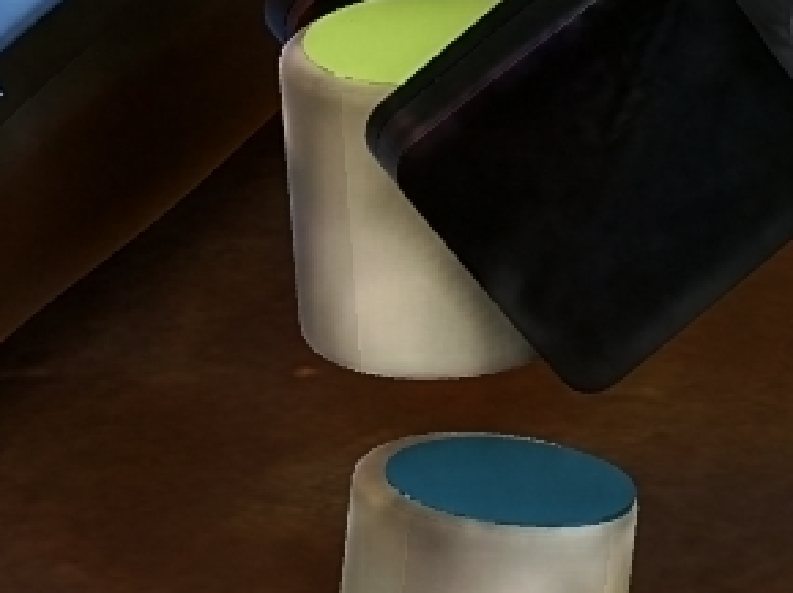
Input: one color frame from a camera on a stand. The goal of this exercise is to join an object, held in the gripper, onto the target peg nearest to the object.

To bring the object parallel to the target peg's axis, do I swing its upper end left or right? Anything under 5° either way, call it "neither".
Right

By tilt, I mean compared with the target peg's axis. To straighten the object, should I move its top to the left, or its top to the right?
Top to the right

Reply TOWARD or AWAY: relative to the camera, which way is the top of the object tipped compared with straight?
TOWARD

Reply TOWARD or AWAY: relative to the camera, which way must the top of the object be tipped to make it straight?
AWAY

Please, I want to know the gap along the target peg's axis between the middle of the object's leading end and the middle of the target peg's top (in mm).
10.7

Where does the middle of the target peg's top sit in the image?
[496, 474]

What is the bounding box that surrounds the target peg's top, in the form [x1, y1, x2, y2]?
[355, 424, 639, 526]

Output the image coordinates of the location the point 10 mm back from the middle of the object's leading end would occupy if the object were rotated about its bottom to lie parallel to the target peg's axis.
[463, 176]

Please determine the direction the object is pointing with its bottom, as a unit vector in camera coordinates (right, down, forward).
[0.08, 0.94, 0.34]

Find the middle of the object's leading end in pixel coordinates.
[447, 326]

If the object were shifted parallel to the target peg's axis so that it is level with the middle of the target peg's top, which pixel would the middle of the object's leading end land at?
[431, 486]

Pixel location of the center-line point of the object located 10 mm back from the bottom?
[436, 178]

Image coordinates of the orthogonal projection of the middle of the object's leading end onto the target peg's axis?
[513, 315]

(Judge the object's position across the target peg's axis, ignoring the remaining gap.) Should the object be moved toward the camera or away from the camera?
away from the camera

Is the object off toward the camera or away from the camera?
toward the camera

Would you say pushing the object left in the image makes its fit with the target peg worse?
Yes

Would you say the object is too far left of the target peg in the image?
Yes
